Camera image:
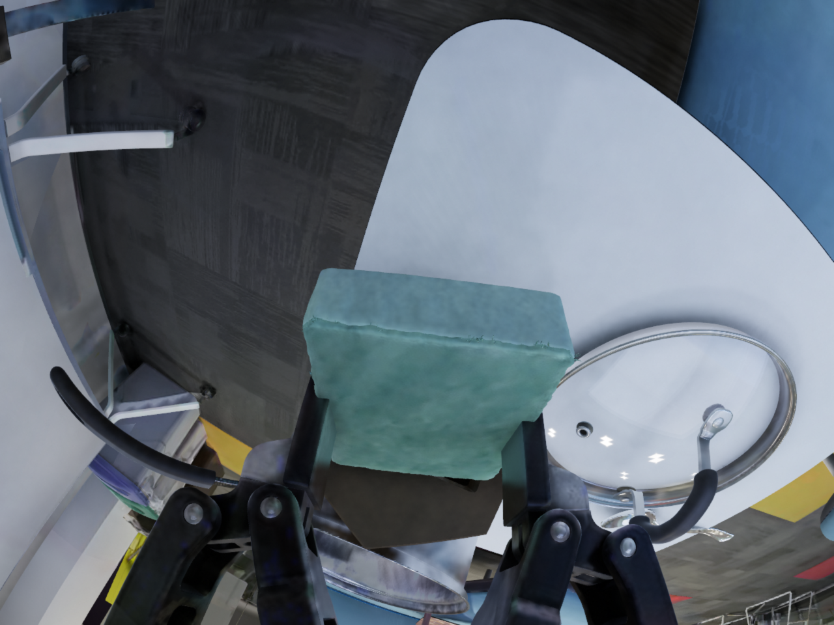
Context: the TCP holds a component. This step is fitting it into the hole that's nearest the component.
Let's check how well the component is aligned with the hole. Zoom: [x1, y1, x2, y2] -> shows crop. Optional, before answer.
[250, 135, 740, 625]
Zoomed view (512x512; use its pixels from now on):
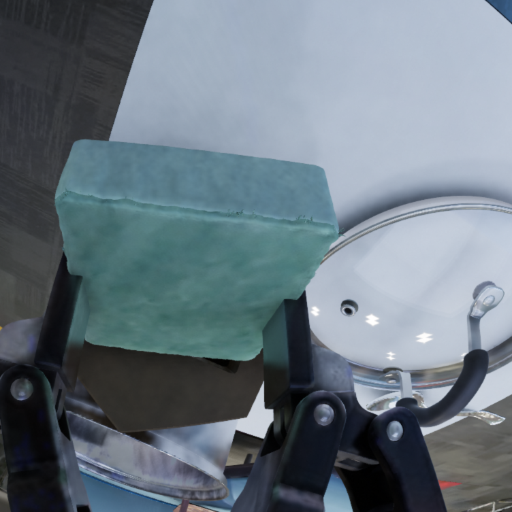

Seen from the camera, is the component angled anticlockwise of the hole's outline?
Yes

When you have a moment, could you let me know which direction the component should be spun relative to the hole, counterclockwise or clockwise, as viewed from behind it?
Clockwise

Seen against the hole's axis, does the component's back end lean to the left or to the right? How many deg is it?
Right, 1°

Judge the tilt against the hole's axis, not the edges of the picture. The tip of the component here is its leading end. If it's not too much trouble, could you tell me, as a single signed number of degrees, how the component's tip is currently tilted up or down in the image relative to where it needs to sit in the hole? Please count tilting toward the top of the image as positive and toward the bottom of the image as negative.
-28°

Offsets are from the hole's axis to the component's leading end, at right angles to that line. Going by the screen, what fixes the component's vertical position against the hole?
Bring it higher

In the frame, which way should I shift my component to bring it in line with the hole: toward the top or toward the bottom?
top

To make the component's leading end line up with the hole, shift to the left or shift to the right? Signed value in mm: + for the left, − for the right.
-1

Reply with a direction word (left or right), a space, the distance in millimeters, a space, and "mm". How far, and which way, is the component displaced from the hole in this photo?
left 1 mm
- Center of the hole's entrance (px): [172, 321]
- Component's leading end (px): [171, 334]
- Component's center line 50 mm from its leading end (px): [186, 263]
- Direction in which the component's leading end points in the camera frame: [-0.09, 0.68, 0.72]
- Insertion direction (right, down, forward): [-0.07, 0.26, 0.96]

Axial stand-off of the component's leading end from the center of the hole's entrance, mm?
Can't tell exactly from nearly end-on: probably 4 to 22 mm. A look from the side would help.
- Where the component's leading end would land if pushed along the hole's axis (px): [169, 332]
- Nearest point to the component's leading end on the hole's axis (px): [175, 323]
